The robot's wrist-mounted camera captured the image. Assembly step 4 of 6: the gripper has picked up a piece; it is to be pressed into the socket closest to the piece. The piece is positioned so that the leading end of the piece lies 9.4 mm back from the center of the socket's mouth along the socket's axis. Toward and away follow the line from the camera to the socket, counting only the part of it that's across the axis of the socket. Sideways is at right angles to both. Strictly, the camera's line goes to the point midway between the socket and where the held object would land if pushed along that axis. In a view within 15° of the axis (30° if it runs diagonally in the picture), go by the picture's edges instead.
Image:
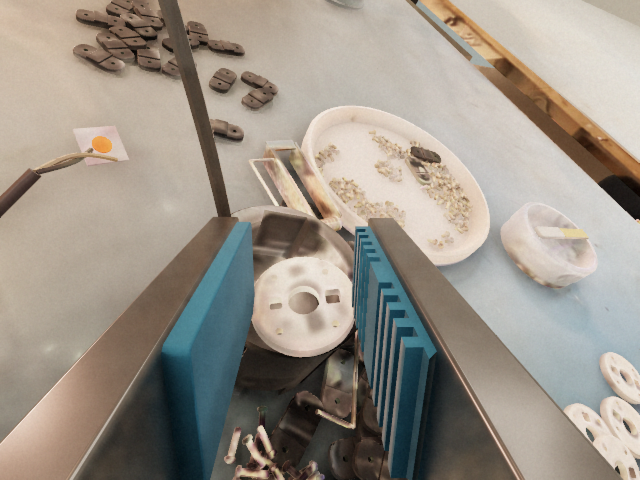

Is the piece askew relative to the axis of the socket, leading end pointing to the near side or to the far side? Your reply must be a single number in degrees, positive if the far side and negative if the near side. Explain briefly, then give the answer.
Leading end at (303, 305)
10 mm back along its center line: (303, 284)
If it were straight, that would be at (318, 284)
The difference has a component of 5.9 px to the near side
At about 3.58 px/mm, that's 5.9 / 3.58 = 1.6 mm
Its upper end leans asin(1.6 / 10) = 9° that way, so its leading end points to the far side
Final answer: 9
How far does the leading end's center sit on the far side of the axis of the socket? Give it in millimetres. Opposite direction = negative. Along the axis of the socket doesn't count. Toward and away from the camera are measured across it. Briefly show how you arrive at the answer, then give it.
Leading end at (303, 305), socket at (289, 270)
Gap along the axis ≈ 9.4 mm
Pushed straight in, it lands at (291, 321)
Its miss has a component of 41.7 px to the near side
Scale that way ≈ 3.04 px/mm
Offset = 41.7 / 3.04 = 13.7 mm
Final answer: -13.7
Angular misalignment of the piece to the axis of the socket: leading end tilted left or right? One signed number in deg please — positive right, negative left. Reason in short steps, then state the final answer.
Leading end at (303, 305)
10 mm back along its center line: (303, 284)
If it were straight, that would be at (318, 284)
The difference has a component of 13.3 px left
At about 4.47 px/mm, that's 13.3 / 4.47 = 3.0 mm
Its upper end leans asin(3.0 / 10) = 17° that way, so its leading end points right
Final answer: 17
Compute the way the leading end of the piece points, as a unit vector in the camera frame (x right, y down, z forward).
[-0.03, 0.62, 0.79]
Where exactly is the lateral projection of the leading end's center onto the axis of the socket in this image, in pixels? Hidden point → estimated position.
(300, 252)
